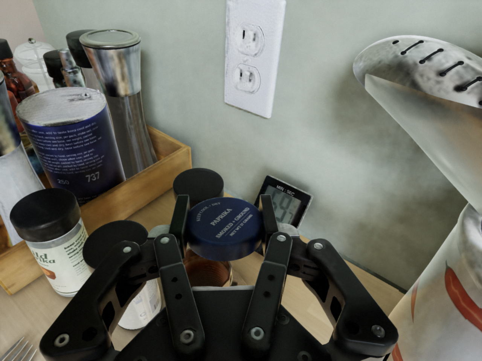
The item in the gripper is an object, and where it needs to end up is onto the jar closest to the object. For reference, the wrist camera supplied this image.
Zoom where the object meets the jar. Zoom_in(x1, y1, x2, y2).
zoom_in(120, 181, 300, 361)
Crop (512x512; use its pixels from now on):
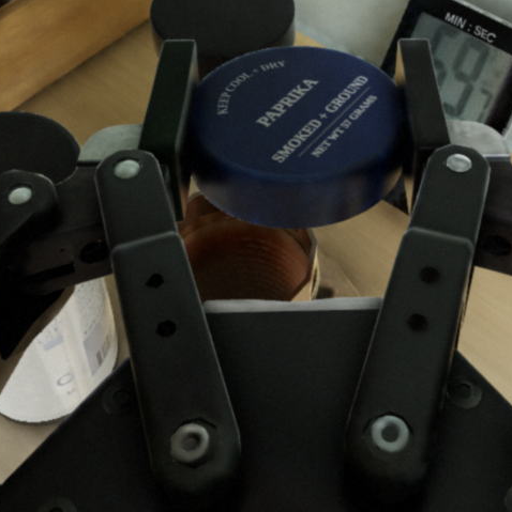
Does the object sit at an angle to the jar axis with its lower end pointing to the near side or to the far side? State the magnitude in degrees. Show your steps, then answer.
If it were straight, the object would be seen about 40° from end-on
It's seen about 49° from end-on
Its back end leans 49 - 40 = 9° to the far side, so its lower end points to the near side
Answer: near side, 9 degrees
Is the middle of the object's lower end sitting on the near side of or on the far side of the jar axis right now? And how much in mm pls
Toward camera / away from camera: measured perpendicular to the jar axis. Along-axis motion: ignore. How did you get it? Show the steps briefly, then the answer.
Lower end at (296, 150), jar at (235, 248)
Gap along the axis ≈ 42.8 mm
Pushed straight on, it lands at (293, 254)
Its miss has a component of 8.4 px to the near side
Scale that way ≈ 3.27 px/mm
Offset = 8.4 / 3.27 = 2.6 mm
Answer: near side, 2.6 mm
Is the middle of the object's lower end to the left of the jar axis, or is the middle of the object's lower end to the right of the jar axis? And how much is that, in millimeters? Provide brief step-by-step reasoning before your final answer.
Lower end at (296, 150), jar at (235, 248)
Gap along the axis ≈ 42.8 mm
Pushed straight on, it lands at (293, 254)
Its miss has a component of 58.7 px right
Scale that way ≈ 3.78 px/mm
Offset = 58.7 / 3.78 = 15.5 mm
Answer: right, 15.5 mm
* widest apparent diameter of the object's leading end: 215 px
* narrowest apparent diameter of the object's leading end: 142 px
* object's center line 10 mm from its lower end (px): (296, 116)
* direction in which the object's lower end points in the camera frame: [-0.02, 0.86, 0.51]
